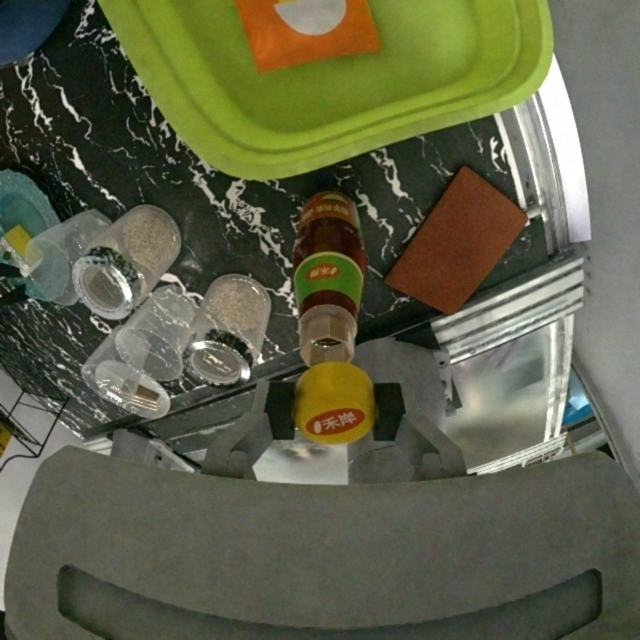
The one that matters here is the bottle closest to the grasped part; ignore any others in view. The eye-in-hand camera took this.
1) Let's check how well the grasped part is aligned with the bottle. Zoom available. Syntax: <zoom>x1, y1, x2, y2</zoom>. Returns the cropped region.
<zoom>250, 290, 450, 490</zoom>
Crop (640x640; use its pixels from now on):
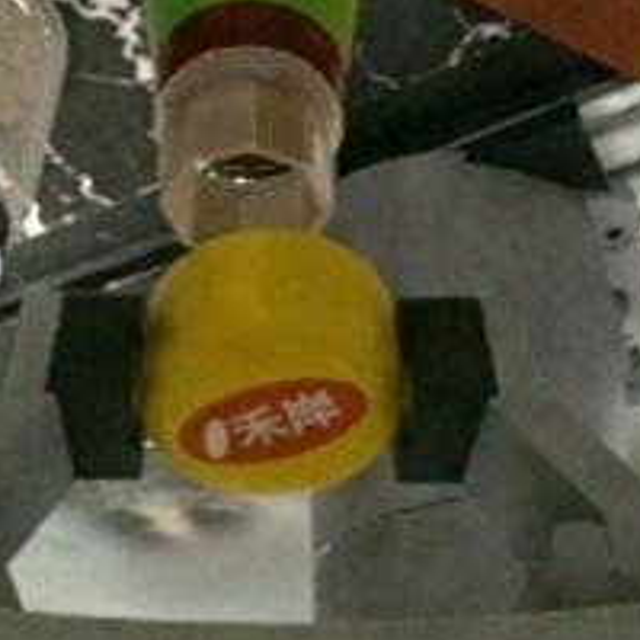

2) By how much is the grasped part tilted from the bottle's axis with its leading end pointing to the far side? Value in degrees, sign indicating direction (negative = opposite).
10

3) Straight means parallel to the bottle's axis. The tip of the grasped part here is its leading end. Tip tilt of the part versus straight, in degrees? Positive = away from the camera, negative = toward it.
+10°

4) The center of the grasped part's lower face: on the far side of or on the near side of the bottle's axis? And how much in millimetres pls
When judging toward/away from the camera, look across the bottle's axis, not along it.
5.1 mm to the near side

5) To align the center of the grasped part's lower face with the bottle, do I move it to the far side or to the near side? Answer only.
far side
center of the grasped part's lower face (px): (270, 323)
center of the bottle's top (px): (245, 207)
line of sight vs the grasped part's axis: 43 deg
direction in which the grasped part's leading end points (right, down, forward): [0.03, -0.50, 0.86]
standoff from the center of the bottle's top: 25.4 mm
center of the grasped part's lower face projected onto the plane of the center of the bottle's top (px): (270, 183)
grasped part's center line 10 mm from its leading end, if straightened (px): (270, 388)
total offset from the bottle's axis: 6.3 mm
